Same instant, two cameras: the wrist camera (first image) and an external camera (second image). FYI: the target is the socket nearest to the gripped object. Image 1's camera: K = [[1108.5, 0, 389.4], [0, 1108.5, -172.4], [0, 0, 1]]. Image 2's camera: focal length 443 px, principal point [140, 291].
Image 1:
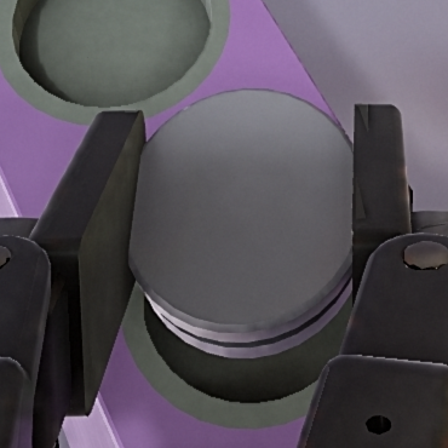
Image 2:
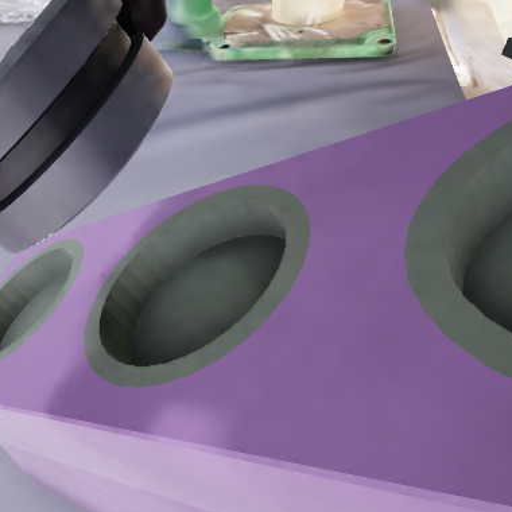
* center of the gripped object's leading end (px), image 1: [252, 238]
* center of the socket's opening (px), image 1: [255, 279]
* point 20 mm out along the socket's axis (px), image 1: [258, 238]
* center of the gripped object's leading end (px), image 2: [84, 163]
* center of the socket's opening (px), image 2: [182, 274]
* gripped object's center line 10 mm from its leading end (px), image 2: [28, 108]
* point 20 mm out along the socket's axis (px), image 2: [111, 188]
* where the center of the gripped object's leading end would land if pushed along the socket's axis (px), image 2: [184, 281]
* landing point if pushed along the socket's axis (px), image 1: [249, 292]

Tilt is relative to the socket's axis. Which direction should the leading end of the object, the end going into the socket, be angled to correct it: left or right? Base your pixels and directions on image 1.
left

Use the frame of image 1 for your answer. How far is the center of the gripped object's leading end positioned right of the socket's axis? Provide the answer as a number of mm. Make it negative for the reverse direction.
-0.9

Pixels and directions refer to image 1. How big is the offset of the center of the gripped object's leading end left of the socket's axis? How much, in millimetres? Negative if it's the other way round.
0.9

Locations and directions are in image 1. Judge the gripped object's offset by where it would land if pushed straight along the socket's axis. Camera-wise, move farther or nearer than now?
Farther
